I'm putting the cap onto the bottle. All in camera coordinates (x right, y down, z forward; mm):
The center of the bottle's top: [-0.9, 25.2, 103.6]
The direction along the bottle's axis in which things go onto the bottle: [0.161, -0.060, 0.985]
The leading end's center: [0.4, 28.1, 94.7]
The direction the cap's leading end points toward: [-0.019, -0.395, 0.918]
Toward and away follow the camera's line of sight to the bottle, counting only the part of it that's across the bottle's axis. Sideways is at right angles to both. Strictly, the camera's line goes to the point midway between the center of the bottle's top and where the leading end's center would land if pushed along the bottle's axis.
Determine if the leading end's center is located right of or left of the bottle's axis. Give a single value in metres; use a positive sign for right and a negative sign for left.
+0.0036
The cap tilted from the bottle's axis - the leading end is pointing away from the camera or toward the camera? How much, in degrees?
toward, 14°
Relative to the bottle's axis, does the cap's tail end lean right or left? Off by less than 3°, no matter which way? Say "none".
right
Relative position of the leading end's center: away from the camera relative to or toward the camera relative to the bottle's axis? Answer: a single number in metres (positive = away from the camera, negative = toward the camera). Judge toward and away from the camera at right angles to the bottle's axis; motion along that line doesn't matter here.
+0.0009
